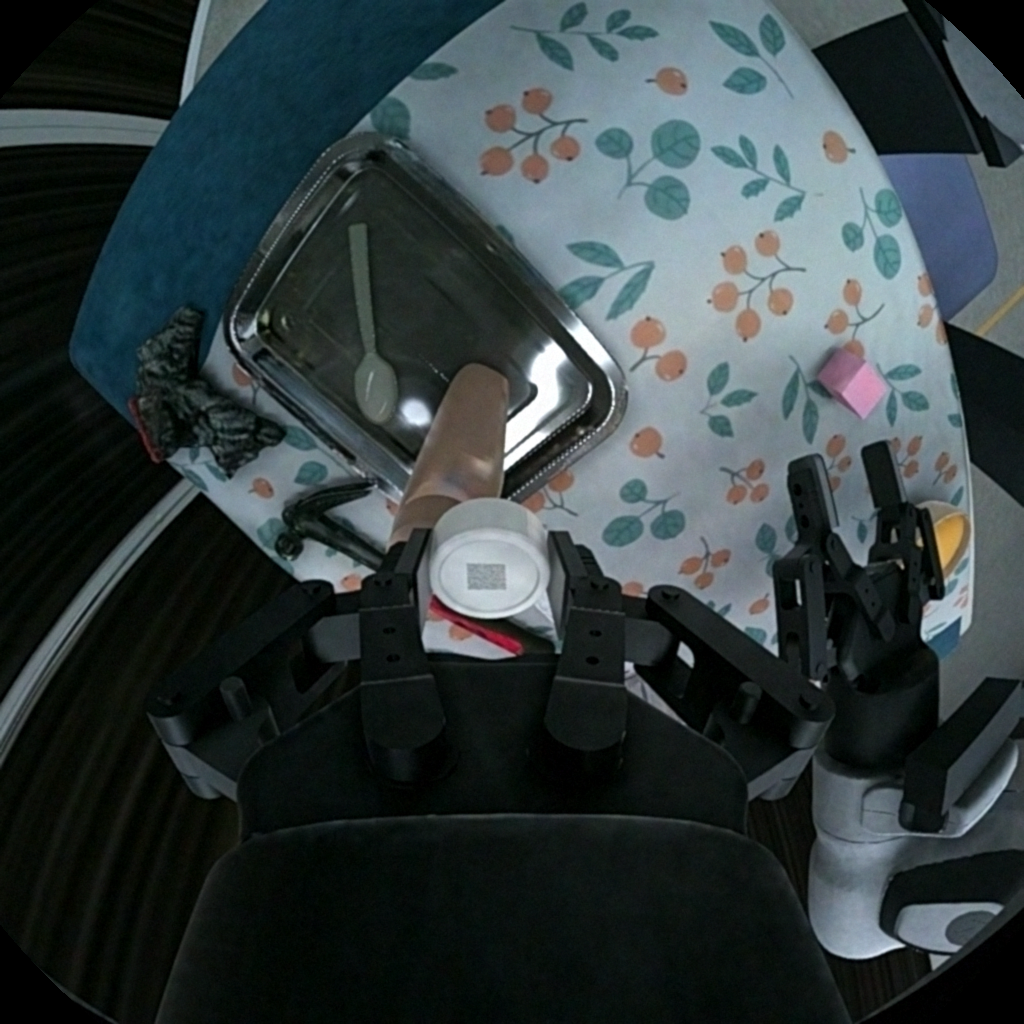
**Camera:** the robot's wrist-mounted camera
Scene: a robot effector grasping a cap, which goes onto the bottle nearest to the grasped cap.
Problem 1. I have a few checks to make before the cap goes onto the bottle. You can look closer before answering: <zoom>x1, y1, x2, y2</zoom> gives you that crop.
<zoom>320, 400, 640, 720</zoom>
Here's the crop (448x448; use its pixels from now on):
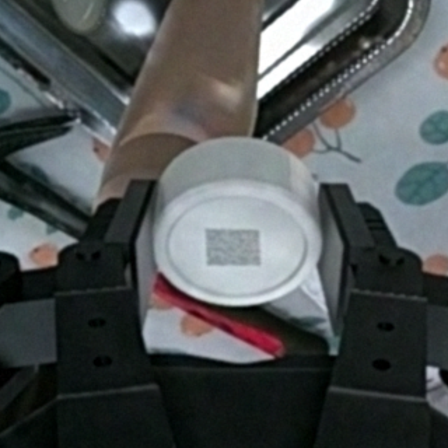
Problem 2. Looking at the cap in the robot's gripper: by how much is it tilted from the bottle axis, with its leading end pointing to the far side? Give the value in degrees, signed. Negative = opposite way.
-1
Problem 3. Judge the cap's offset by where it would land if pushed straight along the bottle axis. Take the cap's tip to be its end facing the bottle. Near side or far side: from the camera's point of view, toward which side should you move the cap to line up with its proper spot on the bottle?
Far side
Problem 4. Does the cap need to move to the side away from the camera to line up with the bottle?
Yes
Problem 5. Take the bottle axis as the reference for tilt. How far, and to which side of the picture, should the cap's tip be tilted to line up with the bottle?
3° to the right
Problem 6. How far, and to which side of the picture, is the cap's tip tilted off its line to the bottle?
3° to the left
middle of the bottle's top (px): [157, 224]
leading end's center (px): [236, 202]
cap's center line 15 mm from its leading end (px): [236, 242]
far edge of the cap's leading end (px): [224, 259]
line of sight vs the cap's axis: 40 deg
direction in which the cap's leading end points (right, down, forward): [-0.04, -0.58, 0.81]
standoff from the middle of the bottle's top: 4 mm
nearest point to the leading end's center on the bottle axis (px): [155, 232]
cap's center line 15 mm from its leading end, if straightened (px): [233, 241]
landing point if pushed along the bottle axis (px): [237, 194]
